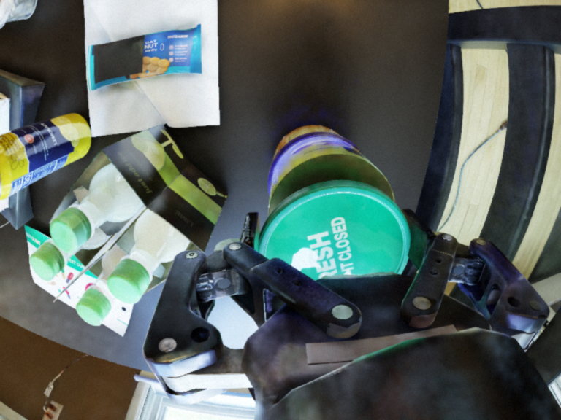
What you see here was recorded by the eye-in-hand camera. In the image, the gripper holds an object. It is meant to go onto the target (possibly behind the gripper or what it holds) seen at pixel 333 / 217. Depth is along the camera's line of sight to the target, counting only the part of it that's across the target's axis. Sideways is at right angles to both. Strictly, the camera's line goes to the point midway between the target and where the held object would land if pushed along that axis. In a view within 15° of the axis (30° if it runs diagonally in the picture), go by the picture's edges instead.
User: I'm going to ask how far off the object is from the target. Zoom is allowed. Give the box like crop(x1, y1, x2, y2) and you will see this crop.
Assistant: crop(150, 120, 430, 400)
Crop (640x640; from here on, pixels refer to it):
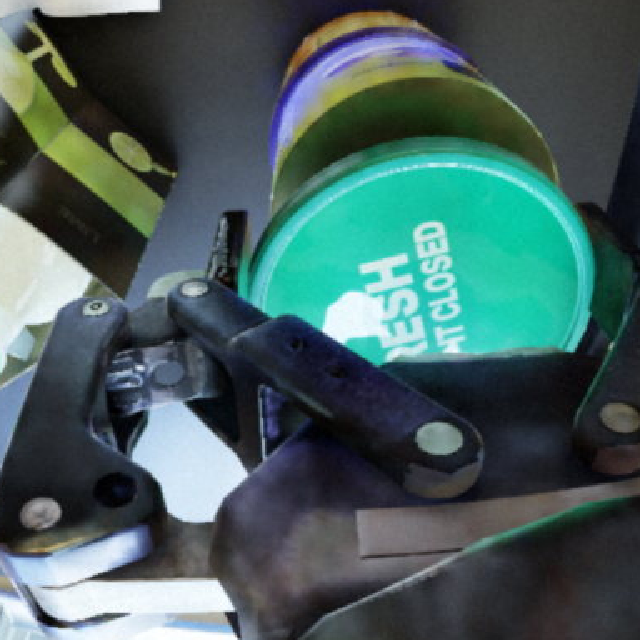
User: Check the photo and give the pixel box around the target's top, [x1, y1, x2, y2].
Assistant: [270, 76, 557, 340]
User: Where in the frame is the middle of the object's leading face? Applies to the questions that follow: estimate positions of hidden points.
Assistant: [422, 304]
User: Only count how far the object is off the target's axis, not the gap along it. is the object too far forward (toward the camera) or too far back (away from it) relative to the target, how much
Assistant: too far back, 7.7 mm
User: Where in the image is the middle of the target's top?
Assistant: [419, 222]
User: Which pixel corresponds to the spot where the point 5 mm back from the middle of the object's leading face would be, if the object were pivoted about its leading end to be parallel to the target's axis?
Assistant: [426, 316]
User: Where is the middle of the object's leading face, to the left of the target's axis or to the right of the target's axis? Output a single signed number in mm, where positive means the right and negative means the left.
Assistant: -5.6
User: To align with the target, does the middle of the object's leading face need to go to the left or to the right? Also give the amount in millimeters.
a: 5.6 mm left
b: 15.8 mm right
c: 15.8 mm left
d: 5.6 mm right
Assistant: d
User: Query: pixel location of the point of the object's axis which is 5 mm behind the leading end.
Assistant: [426, 316]
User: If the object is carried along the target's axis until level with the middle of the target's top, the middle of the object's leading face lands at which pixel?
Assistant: [407, 250]
